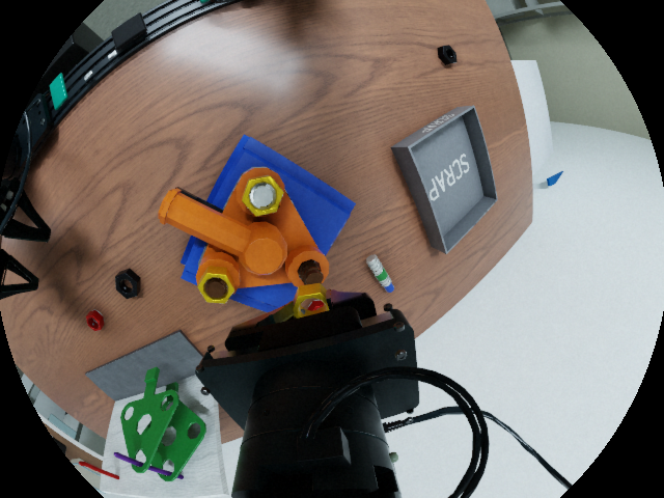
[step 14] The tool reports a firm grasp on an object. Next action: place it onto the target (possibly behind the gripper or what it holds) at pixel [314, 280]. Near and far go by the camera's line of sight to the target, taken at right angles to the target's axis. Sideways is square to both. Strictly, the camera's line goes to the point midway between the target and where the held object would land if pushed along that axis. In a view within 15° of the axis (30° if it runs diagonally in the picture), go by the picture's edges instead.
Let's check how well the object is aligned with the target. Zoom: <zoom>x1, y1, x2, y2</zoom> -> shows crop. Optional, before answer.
<zoom>260, 240, 370, 350</zoom>
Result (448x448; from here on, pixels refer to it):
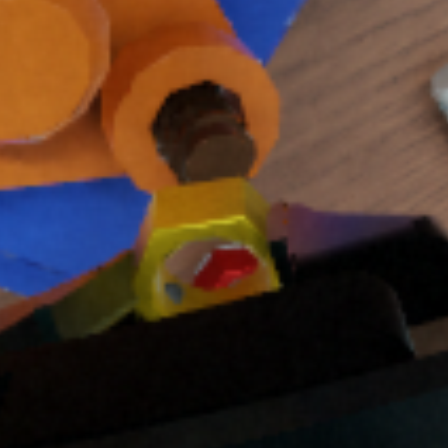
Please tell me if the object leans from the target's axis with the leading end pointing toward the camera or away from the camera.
Away
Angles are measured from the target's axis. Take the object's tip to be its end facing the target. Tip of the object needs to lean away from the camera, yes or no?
No
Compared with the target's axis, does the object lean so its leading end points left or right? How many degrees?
Right, 14 deg
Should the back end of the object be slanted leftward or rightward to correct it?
It should be slanted rightward.
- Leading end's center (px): (211, 244)
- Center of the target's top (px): (220, 166)
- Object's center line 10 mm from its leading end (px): (212, 271)
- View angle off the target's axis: 33 deg
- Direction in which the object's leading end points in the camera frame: [-0.09, -0.34, 0.94]
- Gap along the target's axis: 26.5 mm
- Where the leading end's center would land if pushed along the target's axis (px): (177, 183)
